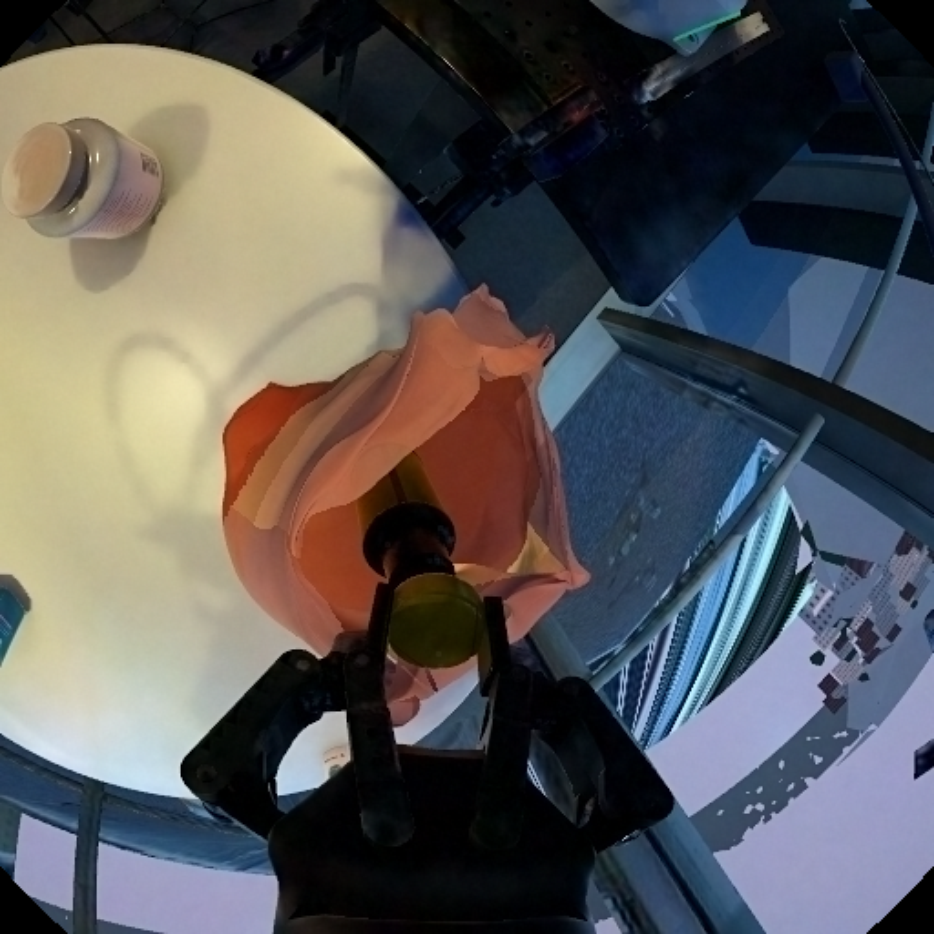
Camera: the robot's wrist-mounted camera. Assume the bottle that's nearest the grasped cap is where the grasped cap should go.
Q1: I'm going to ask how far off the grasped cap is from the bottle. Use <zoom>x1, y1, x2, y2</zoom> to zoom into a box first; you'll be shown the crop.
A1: <zoom>380, 480, 580, 680</zoom>
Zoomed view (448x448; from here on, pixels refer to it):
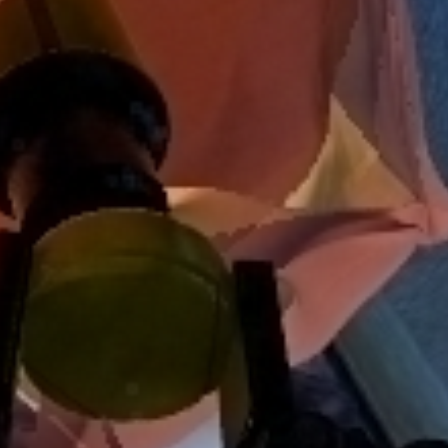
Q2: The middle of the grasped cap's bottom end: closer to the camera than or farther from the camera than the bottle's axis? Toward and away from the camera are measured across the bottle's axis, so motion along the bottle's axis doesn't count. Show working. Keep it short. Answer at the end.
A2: Leading end at (125, 292), bottle at (96, 223)
Gap along the axis ≈ 24.8 mm
Pushed straight on, it lands at (95, 208)
Its miss has a component of 15.0 px closer to the camera
Scale that way ≈ 3.39 px/mm
Offset = 15.0 / 3.39 = 4.4 mm
=> closer
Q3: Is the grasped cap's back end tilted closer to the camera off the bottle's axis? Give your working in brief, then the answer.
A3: Leading end at (125, 292)
10 mm back along its center line: (125, 327)
If it were straight, that would be at (140, 330)
The difference has a component of 5.8 px closer to the camera
At about 3.39 px/mm, that's 5.8 / 3.39 = 1.7 mm
Its back end leans asin(1.7 / 10) = 10° that way, so its leading end points farther from the camera
=> yes
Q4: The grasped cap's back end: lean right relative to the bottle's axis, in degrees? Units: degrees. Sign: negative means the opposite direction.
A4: -13
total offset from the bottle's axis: 4.5 mm
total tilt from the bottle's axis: 16°
